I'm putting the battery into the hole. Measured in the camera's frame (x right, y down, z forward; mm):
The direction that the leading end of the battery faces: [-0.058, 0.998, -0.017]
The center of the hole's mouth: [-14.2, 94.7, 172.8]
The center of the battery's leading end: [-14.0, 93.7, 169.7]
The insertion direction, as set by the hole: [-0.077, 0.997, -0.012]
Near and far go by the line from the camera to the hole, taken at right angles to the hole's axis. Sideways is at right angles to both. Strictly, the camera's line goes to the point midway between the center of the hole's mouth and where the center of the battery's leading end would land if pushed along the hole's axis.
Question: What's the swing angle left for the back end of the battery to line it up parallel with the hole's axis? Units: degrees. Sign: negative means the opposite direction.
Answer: -1

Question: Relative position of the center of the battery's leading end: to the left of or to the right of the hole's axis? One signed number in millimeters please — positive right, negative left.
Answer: 0.0

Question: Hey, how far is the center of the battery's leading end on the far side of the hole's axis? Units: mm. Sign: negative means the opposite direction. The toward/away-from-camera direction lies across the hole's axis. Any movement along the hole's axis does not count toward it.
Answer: -3.1
